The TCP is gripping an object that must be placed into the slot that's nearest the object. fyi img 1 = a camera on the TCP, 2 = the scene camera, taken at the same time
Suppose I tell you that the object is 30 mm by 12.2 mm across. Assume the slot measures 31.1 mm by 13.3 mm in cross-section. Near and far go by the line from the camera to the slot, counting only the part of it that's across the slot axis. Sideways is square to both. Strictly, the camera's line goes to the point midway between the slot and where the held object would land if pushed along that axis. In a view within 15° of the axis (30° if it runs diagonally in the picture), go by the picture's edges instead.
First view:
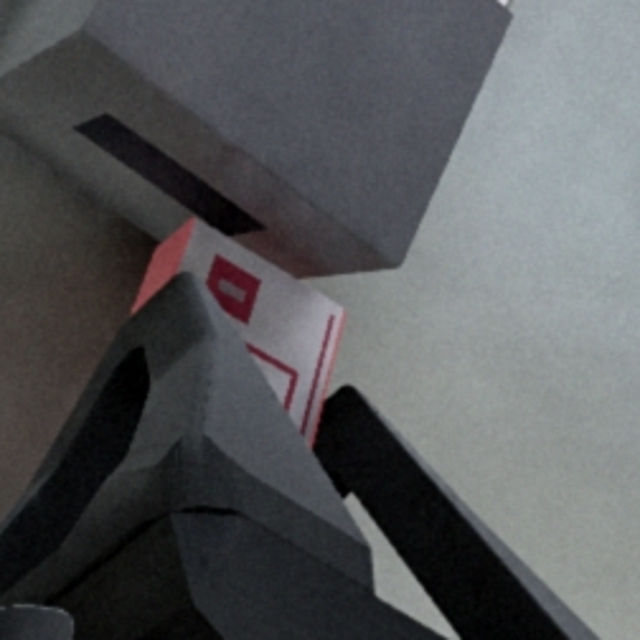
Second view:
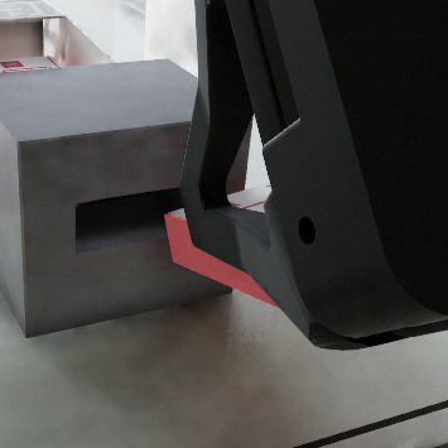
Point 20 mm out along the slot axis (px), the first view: (112, 290)
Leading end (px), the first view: (252, 278)
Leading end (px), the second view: (222, 221)
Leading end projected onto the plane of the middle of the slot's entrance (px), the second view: (212, 212)
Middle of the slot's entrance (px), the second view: (136, 218)
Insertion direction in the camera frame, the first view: [0.41, -0.86, 0.30]
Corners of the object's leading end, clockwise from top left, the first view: (156, 247), (192, 215), (347, 309), (305, 335)
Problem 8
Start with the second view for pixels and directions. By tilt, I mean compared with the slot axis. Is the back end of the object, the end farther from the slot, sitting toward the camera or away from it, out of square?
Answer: Toward the camera
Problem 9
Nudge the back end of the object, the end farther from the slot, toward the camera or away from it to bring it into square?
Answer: Away from it
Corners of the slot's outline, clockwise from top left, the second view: (75, 203), (196, 184), (192, 232), (75, 253)
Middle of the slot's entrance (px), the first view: (171, 178)
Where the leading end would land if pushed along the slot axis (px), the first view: (265, 250)
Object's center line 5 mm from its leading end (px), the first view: (244, 303)
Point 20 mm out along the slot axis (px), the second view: (173, 258)
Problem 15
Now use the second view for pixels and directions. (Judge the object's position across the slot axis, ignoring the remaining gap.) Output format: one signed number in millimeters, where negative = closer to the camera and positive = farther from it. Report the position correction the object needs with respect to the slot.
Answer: -15.3
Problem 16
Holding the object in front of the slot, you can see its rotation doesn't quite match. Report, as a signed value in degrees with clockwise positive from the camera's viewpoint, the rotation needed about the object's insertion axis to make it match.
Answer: +7 degrees
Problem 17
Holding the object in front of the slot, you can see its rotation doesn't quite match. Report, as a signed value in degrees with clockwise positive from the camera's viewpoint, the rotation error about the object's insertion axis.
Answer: -7 degrees
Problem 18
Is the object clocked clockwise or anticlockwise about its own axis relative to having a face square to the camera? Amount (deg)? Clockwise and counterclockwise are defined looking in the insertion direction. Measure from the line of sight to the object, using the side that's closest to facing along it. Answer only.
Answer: 30° anticlockwise
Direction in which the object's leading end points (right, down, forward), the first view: [0.23, -0.80, 0.55]
